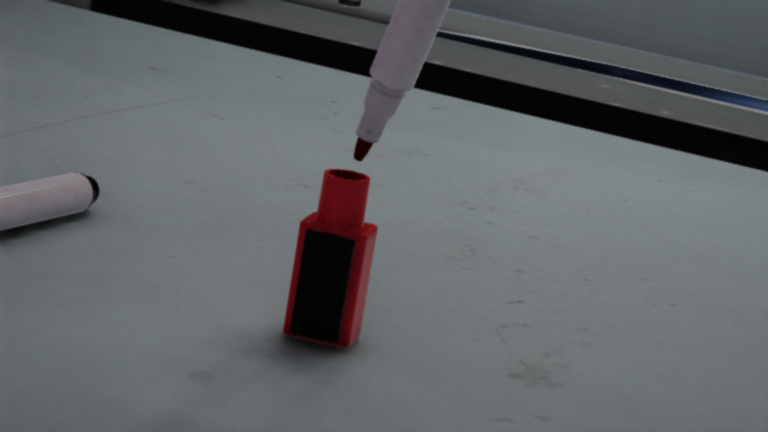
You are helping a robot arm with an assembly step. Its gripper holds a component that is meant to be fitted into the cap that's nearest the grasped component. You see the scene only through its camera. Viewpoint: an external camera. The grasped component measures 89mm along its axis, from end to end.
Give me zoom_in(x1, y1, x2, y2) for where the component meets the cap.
zoom_in(250, 10, 480, 240)
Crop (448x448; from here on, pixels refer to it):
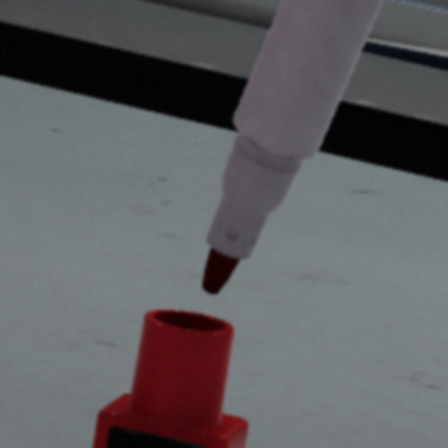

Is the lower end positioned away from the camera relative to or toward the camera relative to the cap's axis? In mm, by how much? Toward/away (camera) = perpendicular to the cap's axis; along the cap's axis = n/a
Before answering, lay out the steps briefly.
Lower end at (209, 291), cap at (189, 321)
Gap along the axis ≈ 2.4 mm
Pushed straight in, it lands at (205, 314)
Its miss has a component of 9.3 px away from the camera
Scale that way ≈ 2.17 px/mm
Offset = 9.3 / 2.17 = 4.3 mm
So: 4.3 mm away

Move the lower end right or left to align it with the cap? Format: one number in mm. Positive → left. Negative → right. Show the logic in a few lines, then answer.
Lower end at (209, 291), cap at (189, 321)
Gap along the axis ≈ 2.4 mm
Pushed straight in, it lands at (205, 314)
Its miss has a component of 14.9 px right
Scale that way ≈ 9.9 px/mm
Offset = 14.9 / 9.9 = 1.5 mm
So: 1.5

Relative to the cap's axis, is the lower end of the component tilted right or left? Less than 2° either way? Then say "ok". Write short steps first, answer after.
Lower end at (209, 291)
30 mm back along its center line: (318, 32)
If it were straight, that would be at (256, 0)
The difference has a component of 65.6 px right
At about 10.1 px/mm, that's 65.6 / 10.1 = 6.5 mm
Its tail end leans asin(6.5 / 30) = 13° that way, so its lower end points left
So: Left

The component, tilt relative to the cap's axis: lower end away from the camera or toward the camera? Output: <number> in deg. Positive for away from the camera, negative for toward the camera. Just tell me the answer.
11

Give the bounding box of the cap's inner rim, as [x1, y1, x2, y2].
[153, 311, 225, 331]

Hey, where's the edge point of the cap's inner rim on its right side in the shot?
(226, 327)

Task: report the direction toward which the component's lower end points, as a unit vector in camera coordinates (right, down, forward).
[-0.36, 0.84, 0.41]

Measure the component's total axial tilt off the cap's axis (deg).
17
